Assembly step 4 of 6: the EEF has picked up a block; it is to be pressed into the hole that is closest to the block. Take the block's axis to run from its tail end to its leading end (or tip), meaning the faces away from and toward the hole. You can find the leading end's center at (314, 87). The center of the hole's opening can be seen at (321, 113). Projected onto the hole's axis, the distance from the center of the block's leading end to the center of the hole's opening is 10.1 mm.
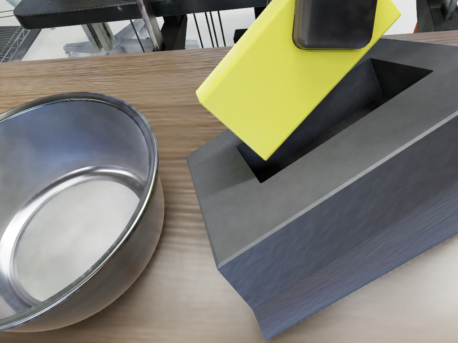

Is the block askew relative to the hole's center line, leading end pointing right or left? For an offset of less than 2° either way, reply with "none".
right

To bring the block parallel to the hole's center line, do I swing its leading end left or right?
left

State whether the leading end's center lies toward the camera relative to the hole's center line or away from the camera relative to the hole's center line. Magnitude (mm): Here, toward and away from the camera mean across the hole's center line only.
away, 0.7 mm

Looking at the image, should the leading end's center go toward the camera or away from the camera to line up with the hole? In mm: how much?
toward, 0.7 mm

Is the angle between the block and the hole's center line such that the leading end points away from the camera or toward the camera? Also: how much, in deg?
toward, 3°

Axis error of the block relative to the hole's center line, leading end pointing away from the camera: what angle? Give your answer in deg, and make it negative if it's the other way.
-3

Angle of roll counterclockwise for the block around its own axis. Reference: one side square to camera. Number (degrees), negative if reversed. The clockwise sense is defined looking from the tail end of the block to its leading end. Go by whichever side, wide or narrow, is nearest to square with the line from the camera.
11

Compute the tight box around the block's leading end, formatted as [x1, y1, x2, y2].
[249, 14, 404, 162]

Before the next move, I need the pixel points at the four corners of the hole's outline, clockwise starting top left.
(235, 146), (369, 57), (434, 70), (260, 183)

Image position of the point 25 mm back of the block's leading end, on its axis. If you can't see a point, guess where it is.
(264, 35)

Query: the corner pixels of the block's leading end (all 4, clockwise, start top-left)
(356, 23), (404, 14), (266, 162), (249, 140)

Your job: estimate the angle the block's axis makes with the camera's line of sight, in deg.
71°

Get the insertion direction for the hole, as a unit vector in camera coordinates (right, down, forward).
[0.51, 0.73, 0.46]

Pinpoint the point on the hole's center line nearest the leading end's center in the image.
(310, 90)

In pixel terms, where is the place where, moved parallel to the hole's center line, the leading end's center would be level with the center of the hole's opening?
(325, 110)
